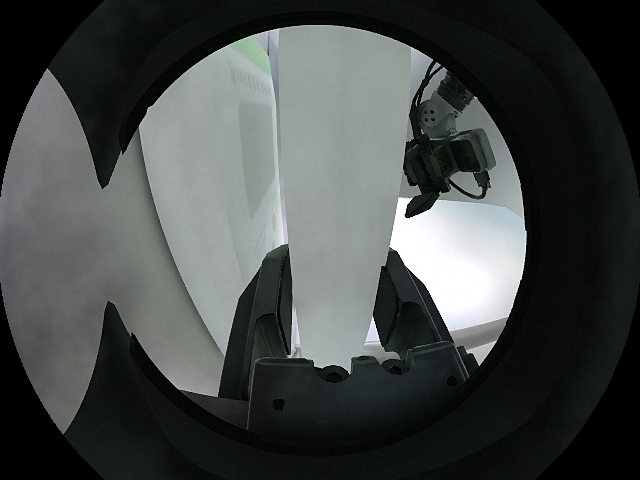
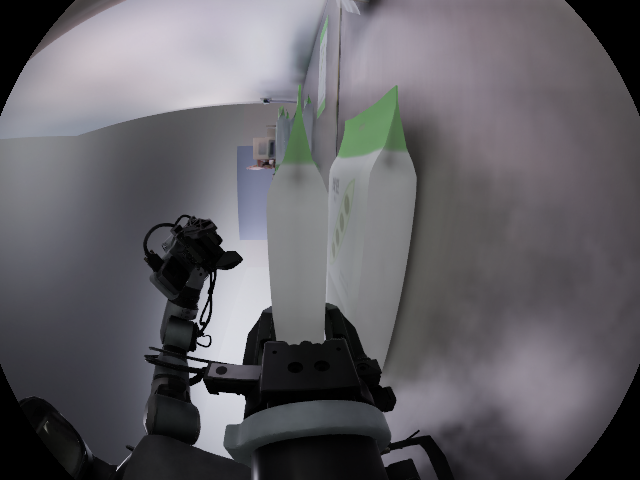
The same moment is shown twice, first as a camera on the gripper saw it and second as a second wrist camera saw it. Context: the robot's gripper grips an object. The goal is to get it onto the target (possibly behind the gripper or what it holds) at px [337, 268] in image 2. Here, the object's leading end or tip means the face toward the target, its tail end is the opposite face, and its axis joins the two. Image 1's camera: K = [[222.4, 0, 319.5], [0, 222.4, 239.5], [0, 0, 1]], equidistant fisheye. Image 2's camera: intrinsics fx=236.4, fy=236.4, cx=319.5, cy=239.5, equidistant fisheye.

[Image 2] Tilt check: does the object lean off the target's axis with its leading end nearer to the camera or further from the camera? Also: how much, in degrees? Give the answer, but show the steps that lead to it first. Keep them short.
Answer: If it were straight, the object would be seen about 84° from end-on
It's seen about 85° from end-on
Its tail end leans 85 - 84 = 1° further from the camera, so its leading end points nearer to the camera
=> 1 degree nearer
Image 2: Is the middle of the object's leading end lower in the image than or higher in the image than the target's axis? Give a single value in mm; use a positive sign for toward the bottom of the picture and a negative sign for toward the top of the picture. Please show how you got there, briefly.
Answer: Leading end at (314, 290), target at (337, 268)
Gap along the axis ≈ 22.7 mm
Pushed straight on, it lands at (339, 289)
Its miss has a component of 21.1 px toward the bottom of the picture
Scale that way ≈ 1.07 px/mm
Offset = 21.1 / 1.07 = 19.7 mm
=> 19.7
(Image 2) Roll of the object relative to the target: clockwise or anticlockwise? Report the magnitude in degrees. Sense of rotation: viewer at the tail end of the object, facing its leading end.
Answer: 1 degree anticlockwise
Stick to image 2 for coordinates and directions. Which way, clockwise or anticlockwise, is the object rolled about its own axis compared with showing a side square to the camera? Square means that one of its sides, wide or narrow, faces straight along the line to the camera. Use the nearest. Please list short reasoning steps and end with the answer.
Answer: Across its leading end, its midline runs from (313, 362) to (316, 184)
Square to the camera, that would run from (318, 387) to (311, 193)
So it's rolled about 29° clockwise
=> clockwise
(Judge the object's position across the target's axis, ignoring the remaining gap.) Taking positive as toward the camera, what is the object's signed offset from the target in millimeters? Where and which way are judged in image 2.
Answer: +6.1 mm
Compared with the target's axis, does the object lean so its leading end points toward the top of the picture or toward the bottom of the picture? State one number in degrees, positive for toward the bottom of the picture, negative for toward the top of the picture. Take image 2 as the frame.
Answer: 0
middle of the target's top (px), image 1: (268, 221)
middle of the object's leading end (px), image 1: (298, 211)
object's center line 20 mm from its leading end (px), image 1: (331, 210)
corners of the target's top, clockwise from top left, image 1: (212, 65), (276, 94), (286, 264), (273, 372)
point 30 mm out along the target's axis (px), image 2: (305, 269)
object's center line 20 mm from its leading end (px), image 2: (292, 291)
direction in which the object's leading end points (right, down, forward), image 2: [0.99, -0.01, 0.12]
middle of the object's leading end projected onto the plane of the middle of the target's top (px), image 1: (262, 211)
